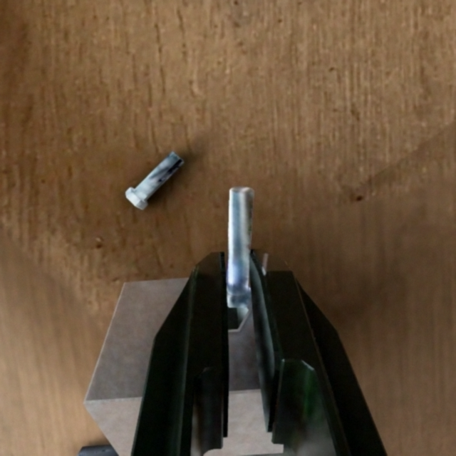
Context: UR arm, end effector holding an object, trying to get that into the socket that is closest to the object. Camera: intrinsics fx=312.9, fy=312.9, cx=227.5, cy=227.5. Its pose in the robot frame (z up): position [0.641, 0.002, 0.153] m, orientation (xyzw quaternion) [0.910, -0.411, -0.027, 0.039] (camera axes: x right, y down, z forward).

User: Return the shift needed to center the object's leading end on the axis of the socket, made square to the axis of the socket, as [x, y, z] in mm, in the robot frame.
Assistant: [-4.3, 2.2, 2.5]

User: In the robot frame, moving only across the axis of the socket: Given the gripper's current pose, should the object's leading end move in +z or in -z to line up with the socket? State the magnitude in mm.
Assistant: +z, 2 mm

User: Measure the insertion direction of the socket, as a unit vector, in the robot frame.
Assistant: [-0.60, -0.62, -0.50]

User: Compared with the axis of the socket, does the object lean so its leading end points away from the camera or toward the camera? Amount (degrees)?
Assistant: Toward, 12°

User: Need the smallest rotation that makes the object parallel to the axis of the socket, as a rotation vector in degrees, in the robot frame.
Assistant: [7, -11, 6]

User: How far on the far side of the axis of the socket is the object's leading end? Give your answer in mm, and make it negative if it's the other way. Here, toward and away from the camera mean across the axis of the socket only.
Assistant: +3

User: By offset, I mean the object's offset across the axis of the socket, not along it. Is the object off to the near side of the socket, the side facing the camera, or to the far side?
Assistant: far

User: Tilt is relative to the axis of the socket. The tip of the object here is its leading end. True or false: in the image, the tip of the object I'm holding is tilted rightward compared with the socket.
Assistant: False

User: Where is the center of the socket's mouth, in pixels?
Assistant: (224, 311)

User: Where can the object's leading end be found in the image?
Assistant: (236, 299)

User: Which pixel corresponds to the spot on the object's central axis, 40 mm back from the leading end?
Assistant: (242, 191)

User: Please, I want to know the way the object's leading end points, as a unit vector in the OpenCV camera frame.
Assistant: [-0.03, 0.92, 0.39]

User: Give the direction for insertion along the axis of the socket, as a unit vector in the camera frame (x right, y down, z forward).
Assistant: [0.08, 0.81, 0.58]

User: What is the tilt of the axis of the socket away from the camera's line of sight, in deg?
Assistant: 40°
